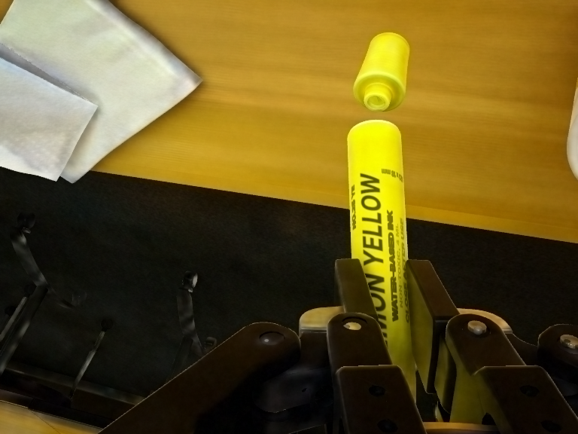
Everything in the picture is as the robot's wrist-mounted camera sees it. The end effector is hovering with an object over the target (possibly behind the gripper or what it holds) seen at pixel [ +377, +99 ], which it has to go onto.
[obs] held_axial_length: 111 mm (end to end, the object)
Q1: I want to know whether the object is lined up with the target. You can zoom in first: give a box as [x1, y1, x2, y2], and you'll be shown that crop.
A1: [300, 80, 440, 220]
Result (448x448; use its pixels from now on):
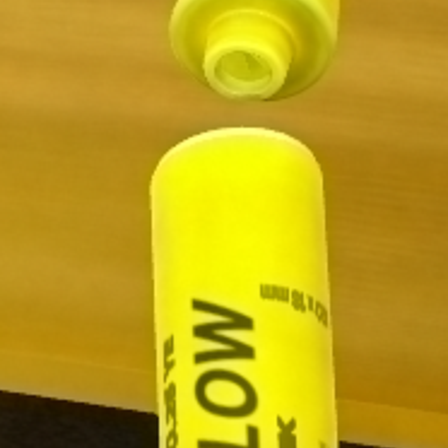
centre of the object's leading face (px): [235, 172]
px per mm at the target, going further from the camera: 6.8
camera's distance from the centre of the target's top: 21.1 cm
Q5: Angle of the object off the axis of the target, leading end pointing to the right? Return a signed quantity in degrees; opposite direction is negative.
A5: -14
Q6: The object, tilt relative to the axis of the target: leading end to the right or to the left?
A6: left
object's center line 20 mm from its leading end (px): [243, 335]
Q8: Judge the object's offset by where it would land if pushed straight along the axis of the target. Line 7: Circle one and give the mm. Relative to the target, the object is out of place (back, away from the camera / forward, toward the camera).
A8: Back, away from the camera, 3.6 mm
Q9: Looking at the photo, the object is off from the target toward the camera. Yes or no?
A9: No
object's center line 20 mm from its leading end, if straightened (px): [201, 313]
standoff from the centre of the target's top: 13.0 mm
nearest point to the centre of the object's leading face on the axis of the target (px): [225, 146]
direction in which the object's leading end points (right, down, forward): [0.02, -0.90, 0.44]
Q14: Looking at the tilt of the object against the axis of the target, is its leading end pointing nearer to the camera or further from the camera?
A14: nearer
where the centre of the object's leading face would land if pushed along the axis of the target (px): [255, 89]
